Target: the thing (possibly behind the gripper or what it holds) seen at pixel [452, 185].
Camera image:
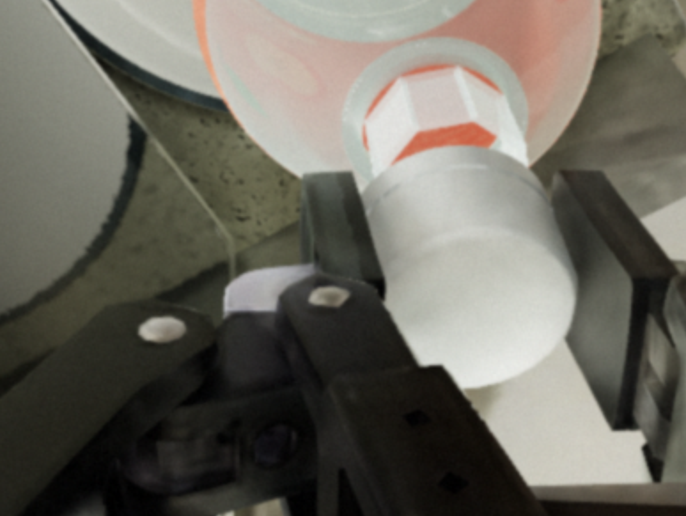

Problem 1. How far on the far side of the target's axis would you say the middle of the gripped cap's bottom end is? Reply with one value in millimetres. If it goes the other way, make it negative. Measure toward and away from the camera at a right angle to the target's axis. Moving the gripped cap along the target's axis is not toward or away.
1.7

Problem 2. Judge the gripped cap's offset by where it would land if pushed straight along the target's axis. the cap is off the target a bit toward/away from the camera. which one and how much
away, 1.7 mm

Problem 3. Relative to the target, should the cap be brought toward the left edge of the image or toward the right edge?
It should be brought toward the right edge.

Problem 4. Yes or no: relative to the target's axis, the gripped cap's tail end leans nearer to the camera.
no

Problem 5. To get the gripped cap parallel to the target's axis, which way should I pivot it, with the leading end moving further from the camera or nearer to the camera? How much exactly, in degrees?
6° further
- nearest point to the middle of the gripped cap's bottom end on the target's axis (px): (461, 214)
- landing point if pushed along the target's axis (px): (440, 198)
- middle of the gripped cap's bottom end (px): (448, 227)
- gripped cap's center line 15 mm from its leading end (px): (466, 293)
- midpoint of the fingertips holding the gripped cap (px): (447, 230)

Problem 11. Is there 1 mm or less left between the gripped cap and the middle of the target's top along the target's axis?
no
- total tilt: 6°
